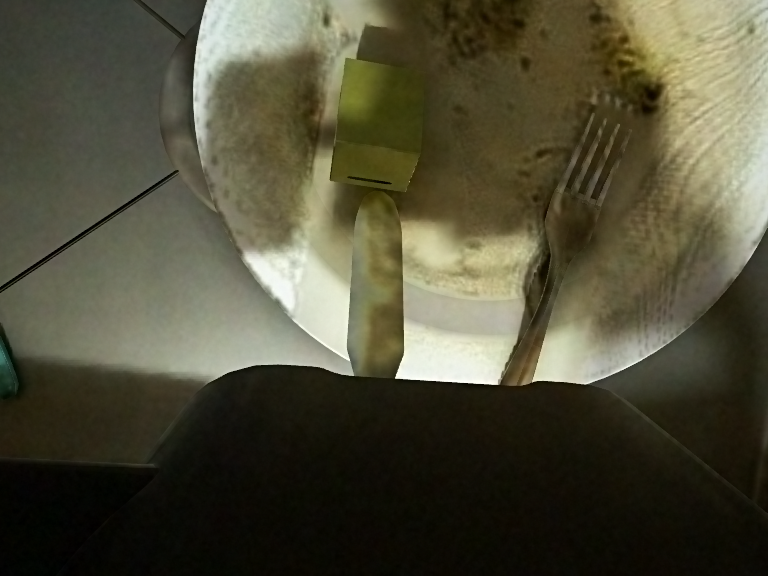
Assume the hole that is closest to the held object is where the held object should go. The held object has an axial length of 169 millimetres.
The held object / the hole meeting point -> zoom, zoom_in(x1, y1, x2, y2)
zoom_in(250, 80, 490, 320)
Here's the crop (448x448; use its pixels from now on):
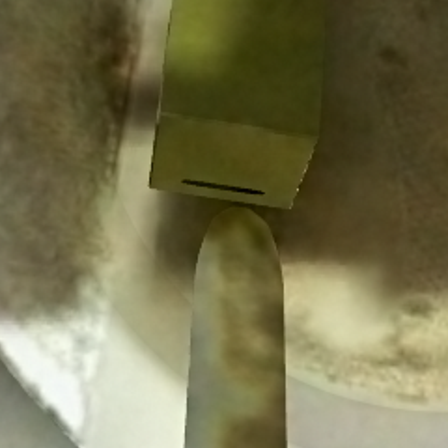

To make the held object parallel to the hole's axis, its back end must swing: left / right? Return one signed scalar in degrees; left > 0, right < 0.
1

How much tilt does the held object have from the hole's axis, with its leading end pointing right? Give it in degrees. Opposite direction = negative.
-1

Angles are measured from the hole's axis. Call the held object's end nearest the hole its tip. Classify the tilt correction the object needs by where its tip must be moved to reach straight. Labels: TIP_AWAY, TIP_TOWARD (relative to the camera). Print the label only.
TIP_TOWARD

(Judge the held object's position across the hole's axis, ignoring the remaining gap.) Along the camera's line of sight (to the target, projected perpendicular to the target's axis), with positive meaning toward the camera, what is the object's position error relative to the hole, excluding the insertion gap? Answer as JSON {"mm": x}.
{"mm": 10}
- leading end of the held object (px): (241, 208)
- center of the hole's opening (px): (223, 187)
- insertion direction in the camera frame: [0.07, -0.93, 0.37]
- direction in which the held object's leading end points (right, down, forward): [0.02, -0.74, 0.67]
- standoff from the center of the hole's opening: 11 mm
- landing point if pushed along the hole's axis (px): (245, 164)
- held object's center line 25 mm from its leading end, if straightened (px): (232, 314)
